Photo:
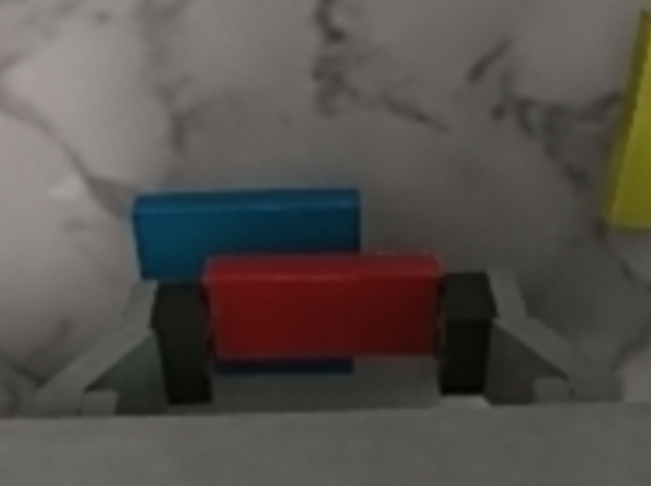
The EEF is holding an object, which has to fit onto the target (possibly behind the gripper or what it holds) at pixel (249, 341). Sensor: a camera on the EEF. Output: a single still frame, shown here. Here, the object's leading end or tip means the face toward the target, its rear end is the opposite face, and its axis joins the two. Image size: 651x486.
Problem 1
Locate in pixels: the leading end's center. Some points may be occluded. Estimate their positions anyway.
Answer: (322, 295)
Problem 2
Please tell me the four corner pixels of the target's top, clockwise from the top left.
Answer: (138, 305), (355, 301), (353, 375), (150, 378)
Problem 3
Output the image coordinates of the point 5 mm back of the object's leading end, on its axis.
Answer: (323, 311)
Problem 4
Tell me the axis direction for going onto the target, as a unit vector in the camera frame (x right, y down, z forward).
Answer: [0.01, -0.67, 0.74]
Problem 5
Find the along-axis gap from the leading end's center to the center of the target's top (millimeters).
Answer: 4.3 mm
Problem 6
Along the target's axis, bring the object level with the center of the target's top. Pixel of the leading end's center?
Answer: (322, 281)
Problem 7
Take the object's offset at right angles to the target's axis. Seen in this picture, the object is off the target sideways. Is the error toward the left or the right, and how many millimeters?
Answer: Toward the right, 14.5 mm
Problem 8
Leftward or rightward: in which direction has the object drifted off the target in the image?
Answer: Rightward
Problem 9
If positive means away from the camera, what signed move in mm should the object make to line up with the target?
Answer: +15.8 mm
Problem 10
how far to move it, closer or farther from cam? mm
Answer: farther, 15.8 mm
